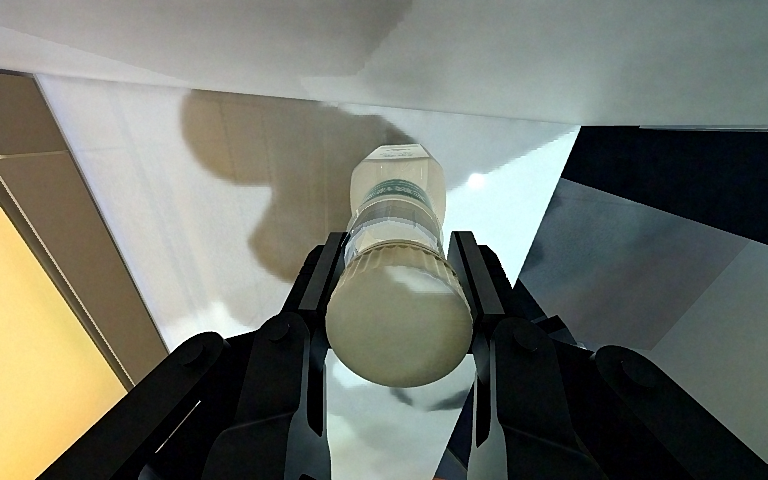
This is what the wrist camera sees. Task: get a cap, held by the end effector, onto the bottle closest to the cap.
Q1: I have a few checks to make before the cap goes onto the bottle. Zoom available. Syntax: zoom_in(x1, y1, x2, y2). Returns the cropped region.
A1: zoom_in(290, 210, 520, 440)
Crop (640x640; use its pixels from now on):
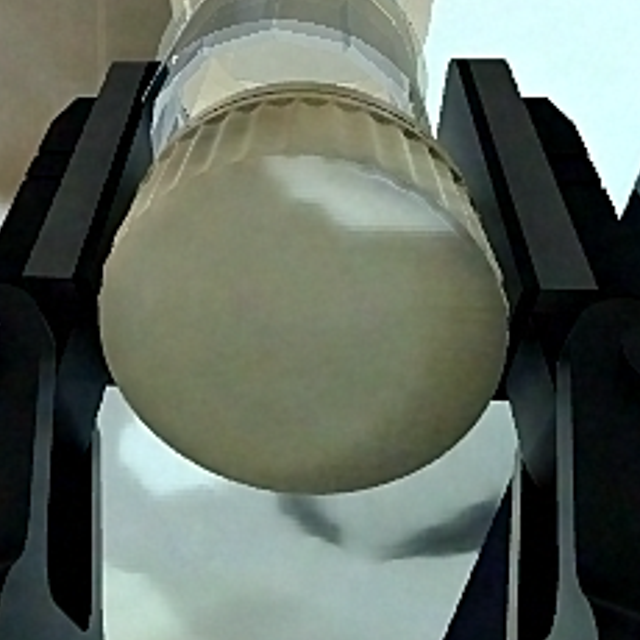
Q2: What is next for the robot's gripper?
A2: Tilt the cap's tail end 9° farther from the camera, pivoting on its leading end. Move the cap 3.3 mm left and 6.8 mm closer to the camera. Then slide it straight on.
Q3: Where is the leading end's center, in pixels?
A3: (303, 238)
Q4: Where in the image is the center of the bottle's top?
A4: (282, 157)
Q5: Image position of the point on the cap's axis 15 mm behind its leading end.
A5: (299, 316)
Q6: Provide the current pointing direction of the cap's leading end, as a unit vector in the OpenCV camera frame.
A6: [0.09, -0.30, 0.95]
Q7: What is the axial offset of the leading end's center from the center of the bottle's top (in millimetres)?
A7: 7.6 mm
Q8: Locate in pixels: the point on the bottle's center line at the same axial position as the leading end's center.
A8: (278, 191)
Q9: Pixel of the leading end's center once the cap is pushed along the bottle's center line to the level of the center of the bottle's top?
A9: (304, 201)
